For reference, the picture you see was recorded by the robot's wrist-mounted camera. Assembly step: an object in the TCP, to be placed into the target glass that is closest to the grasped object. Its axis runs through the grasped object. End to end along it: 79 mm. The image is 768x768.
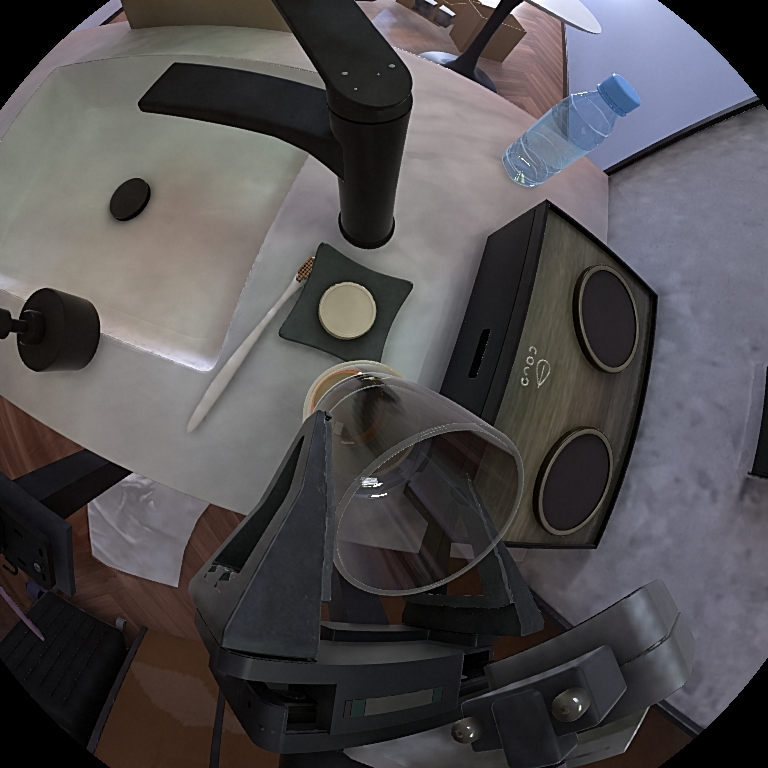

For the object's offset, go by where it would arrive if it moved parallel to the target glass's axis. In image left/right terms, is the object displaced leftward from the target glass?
Yes
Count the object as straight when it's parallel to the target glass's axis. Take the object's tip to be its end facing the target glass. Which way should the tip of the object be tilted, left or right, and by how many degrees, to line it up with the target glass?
Right, 6 degrees
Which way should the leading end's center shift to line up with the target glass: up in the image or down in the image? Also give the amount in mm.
up, 1 mm
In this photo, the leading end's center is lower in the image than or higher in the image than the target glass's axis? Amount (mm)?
lower, 1 mm
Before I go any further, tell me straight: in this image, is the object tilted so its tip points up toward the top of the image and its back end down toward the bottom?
Yes
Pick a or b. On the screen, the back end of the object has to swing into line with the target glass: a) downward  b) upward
b
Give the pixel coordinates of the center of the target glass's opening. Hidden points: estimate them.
(363, 421)
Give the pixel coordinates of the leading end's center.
(367, 429)
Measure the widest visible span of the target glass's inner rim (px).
113 px
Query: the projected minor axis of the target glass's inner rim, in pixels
110 px
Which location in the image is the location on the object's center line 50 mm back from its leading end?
(404, 480)
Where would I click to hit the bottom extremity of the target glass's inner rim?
(364, 476)
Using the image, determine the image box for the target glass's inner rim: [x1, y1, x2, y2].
[306, 363, 417, 475]
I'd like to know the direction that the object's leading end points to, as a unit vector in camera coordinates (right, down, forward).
[-0.34, -0.27, 0.90]
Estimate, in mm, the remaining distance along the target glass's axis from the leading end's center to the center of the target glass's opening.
Can't tell exactly when looking along the axis: roughly 15 to 35 mm. A side view would settle it.
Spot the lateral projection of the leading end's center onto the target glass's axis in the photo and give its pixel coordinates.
(371, 428)
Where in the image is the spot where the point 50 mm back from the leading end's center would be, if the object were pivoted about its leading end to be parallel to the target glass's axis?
(392, 454)
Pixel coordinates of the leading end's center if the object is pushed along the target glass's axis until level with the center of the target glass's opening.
(359, 422)
